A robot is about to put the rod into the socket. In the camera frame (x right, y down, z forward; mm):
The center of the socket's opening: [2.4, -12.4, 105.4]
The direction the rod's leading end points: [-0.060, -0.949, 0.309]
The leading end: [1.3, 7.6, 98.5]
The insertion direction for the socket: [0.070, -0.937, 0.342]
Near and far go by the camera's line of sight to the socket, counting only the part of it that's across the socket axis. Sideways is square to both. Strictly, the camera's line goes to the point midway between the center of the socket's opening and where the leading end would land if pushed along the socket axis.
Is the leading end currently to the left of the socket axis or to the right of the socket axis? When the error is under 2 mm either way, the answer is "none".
none
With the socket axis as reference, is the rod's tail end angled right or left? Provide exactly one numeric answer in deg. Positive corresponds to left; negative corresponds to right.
-7
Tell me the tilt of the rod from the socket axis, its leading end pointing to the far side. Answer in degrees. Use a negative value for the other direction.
-2
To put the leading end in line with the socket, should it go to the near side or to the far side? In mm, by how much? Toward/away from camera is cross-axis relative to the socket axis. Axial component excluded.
near side, 0.4 mm
